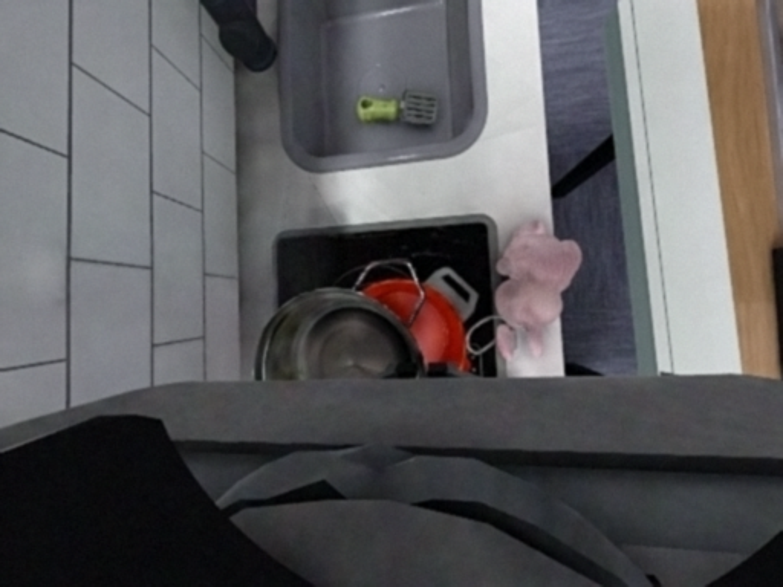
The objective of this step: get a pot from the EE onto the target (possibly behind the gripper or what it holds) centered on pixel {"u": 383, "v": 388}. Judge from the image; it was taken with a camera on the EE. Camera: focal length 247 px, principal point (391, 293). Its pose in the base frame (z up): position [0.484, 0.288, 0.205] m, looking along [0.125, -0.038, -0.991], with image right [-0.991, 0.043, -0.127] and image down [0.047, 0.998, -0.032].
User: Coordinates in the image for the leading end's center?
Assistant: (354, 363)

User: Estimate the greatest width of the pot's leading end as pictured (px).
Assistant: 126

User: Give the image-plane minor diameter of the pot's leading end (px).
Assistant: 114

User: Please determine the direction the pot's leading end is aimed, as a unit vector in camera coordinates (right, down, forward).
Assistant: [0.22, -0.06, 0.97]

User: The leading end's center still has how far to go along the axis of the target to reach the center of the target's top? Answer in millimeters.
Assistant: Unclear at this size: probably 29 to 52 mm. A closer look would settle it.

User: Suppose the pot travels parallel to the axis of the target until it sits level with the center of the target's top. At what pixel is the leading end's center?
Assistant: (369, 349)

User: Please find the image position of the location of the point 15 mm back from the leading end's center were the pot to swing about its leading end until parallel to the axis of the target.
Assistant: (347, 370)

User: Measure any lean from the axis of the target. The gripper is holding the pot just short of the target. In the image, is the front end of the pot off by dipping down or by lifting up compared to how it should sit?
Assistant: up

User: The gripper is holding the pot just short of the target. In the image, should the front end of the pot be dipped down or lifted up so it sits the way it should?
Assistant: down

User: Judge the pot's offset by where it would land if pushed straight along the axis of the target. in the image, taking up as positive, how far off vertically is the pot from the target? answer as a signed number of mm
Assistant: +31.2 mm

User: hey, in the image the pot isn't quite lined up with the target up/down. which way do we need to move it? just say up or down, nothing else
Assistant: down

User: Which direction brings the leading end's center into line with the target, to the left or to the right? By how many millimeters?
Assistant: 11.1 mm right

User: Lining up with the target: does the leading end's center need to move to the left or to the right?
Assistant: Right

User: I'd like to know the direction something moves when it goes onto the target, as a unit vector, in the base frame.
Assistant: [0.00, 0.00, -1.00]

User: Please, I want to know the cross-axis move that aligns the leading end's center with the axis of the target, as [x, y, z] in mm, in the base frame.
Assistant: [-9.7, 31.6, 0.0]

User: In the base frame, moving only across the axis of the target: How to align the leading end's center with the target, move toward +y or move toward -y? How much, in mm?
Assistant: 31.6 mm +y

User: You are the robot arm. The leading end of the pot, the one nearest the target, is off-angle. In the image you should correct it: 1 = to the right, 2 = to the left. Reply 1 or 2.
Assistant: 2

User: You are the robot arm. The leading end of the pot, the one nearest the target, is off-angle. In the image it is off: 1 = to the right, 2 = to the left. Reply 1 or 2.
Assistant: 1
